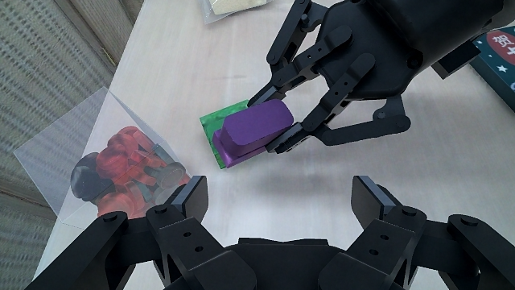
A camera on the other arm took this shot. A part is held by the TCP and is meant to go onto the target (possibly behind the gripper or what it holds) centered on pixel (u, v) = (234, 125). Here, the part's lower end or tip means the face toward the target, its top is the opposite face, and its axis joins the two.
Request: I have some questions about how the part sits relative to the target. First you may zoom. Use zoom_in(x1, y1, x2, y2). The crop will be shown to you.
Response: zoom_in(180, 80, 340, 240)
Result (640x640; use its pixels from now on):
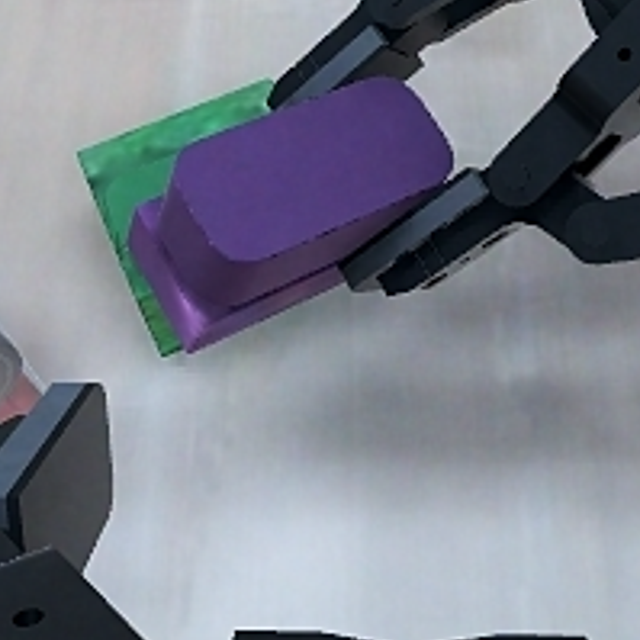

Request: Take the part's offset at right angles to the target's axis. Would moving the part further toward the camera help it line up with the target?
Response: No

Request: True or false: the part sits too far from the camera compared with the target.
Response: False

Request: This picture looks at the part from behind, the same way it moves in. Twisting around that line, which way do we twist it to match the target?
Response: Clockwise.

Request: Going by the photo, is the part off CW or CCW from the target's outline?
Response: It's off 7° CCW.

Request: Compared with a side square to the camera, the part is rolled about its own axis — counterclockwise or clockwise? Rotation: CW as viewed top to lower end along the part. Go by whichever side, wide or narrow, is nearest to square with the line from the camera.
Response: Clockwise

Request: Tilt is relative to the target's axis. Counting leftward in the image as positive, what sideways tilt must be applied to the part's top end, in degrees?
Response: 18°

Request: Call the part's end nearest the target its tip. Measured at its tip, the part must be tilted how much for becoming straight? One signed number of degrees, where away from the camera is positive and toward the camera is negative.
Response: -7°

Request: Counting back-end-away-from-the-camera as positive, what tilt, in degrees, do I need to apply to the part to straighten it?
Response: 7 degrees

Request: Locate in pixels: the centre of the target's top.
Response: (216, 181)

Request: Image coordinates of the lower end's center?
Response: (274, 246)

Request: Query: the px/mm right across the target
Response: 3.8

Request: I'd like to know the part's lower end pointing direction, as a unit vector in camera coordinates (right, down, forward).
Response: [-0.27, 0.42, 0.87]

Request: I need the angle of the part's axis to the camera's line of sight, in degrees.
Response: 30°

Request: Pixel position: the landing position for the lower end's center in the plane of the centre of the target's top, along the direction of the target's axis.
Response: (279, 274)

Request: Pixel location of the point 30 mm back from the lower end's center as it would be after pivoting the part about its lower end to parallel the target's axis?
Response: (261, 174)
